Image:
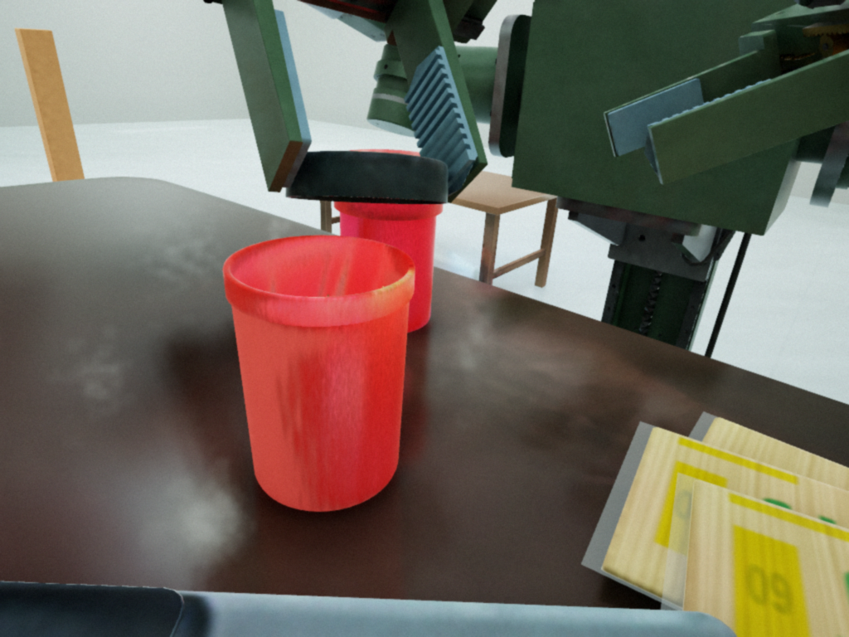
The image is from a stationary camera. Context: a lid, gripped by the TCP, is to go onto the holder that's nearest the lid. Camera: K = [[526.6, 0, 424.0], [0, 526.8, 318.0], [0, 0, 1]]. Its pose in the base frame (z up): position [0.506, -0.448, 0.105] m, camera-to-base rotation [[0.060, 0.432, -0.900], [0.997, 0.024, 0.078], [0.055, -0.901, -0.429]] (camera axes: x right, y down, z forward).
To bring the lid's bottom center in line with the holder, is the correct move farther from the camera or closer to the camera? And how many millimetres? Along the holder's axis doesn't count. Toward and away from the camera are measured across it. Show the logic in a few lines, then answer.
Bottom at (367, 200), holder at (322, 261)
Gap along the axis ≈ 8.4 mm
Pushed straight on, it lands at (367, 225)
Its miss has a component of 36.4 px farther from the camera
Scale that way ≈ 1.0 px/mm
Offset = 36.4 / 1.0 = 36.4 mm
Answer: closer, 36.4 mm
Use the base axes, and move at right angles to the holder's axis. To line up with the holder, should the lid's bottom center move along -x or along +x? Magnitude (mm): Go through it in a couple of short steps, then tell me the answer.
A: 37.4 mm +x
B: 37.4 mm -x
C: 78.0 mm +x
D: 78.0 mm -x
Move right ≈ -13.6 mm, along [-0.07, 1.00, 0.00]
Move farther from the camera ≈ -36.4 mm, along [-1.00, -0.07, 0.00]
x: -13.6 × -0.07 + -36.4 × -1.0 = 37.4 mm
Answer: A
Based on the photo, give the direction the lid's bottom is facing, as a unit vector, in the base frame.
[0.26, 0.00, -0.97]
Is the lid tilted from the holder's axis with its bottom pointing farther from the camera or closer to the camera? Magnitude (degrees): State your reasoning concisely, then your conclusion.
If it were straight, the lid would be seen about 77° from end-on
It's seen about 92° from end-on
Its rear end leans 92 - 77 = 15° farther from the camera, so its bottom points closer to the camera
Answer: closer, 15°
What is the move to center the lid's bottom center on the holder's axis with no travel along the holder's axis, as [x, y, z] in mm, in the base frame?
[37.3, -10.9, 0.0]
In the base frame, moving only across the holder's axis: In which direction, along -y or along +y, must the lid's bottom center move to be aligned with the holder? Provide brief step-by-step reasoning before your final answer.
Move right ≈ -13.6 mm, along [-0.07, 1.00, 0.00]
Move farther from the camera ≈ -36.4 mm, along [-1.00, -0.07, 0.00]
y: -13.6 × 1.0 + -36.4 × -0.07 = -11.1 mm
Answer: -y
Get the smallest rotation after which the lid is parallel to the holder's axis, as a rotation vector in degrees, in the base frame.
[0, 15, 0]
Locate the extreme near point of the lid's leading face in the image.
(371, 197)
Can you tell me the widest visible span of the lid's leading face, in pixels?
162 px
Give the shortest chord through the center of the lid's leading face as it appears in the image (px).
6 px
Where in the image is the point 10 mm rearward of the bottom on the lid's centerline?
(368, 169)
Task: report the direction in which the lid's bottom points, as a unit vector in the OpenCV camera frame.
[-0.03, 0.98, 0.18]
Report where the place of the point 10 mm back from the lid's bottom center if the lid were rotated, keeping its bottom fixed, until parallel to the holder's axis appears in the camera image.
(368, 169)
